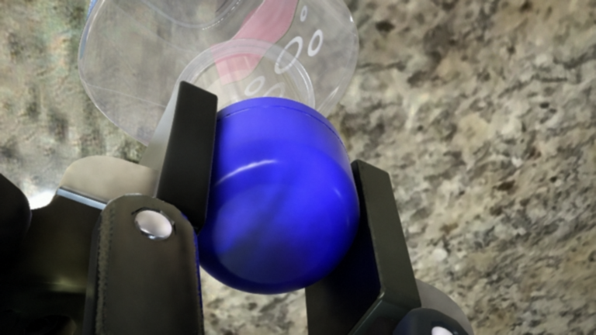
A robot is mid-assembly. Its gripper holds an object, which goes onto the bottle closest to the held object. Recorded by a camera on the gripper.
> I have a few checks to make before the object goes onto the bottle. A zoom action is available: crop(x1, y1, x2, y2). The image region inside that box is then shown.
crop(170, 30, 430, 290)
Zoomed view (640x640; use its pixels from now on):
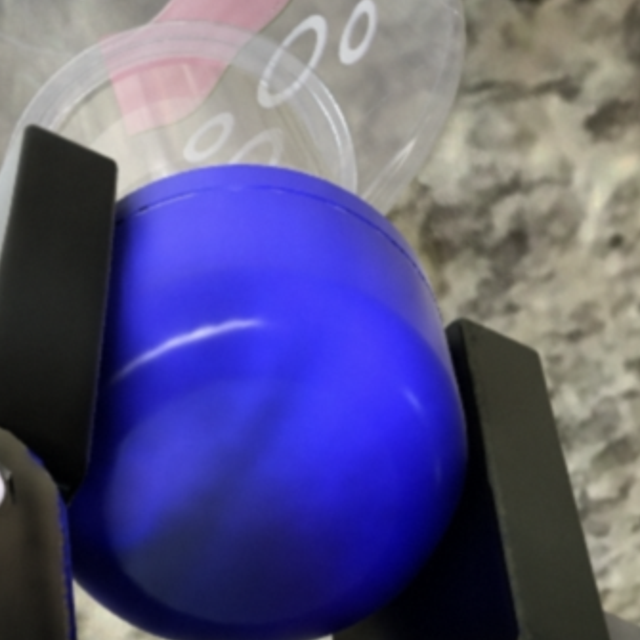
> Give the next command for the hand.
Tilt the object's rear end 7° right, pivoting on its leading end. Then guide it straight on.
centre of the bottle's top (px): [221, 301]
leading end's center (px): [238, 349]
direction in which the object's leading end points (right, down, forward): [-0.08, -0.48, 0.87]
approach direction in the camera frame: [-0.21, -0.47, 0.86]
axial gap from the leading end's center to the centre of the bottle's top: 7.3 mm
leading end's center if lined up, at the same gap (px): [237, 345]
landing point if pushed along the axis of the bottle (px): [222, 306]
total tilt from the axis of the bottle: 7°
